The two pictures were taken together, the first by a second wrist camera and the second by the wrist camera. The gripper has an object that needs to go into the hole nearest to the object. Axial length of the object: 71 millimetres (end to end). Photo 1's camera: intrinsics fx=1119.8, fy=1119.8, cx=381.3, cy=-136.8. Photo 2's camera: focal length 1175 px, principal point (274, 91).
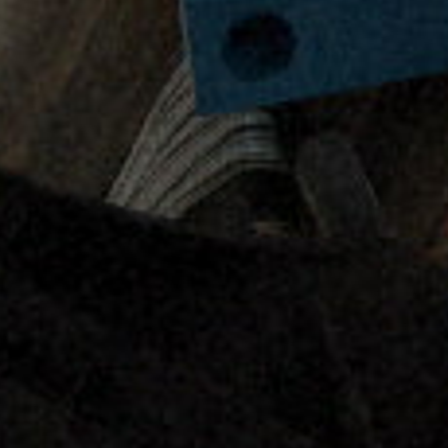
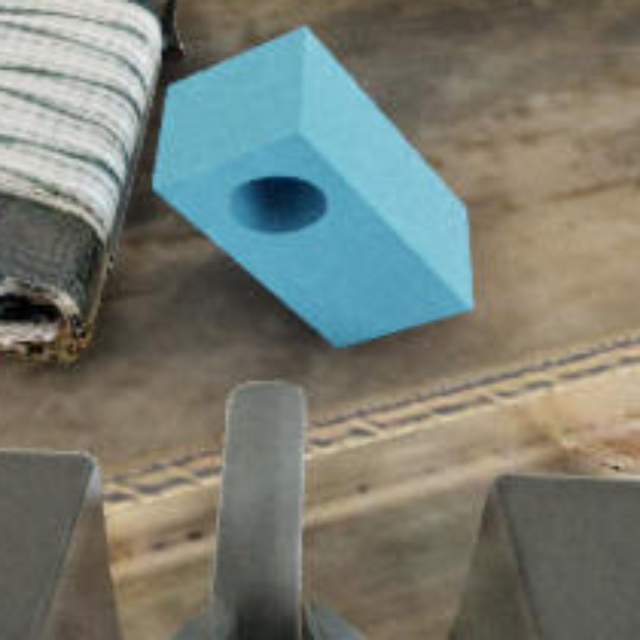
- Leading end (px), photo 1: (318, 151)
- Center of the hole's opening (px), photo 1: (258, 47)
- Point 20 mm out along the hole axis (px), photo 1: (277, 112)
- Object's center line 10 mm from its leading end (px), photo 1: (339, 192)
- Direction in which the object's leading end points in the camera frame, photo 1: [-0.39, -0.50, 0.78]
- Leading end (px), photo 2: (267, 389)
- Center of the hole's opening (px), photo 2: (276, 205)
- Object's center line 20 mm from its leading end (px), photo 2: (259, 532)
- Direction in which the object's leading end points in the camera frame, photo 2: [0.05, -0.83, 0.55]
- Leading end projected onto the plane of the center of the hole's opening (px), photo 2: (277, 230)
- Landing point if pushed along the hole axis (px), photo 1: (288, 57)

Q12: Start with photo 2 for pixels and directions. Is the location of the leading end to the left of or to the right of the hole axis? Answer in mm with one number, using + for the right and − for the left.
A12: 0.4

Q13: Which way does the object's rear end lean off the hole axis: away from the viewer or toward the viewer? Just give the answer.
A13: Away

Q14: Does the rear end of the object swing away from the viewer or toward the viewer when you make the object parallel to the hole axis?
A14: Toward

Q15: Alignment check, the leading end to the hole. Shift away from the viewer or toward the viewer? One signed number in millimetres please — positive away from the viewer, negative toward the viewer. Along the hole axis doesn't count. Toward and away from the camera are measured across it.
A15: -6.7

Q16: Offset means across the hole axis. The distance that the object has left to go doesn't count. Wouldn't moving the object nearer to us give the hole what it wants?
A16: Yes

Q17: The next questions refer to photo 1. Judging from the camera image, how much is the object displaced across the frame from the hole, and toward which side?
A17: 4.9 mm toward the right

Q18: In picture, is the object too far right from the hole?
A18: Yes
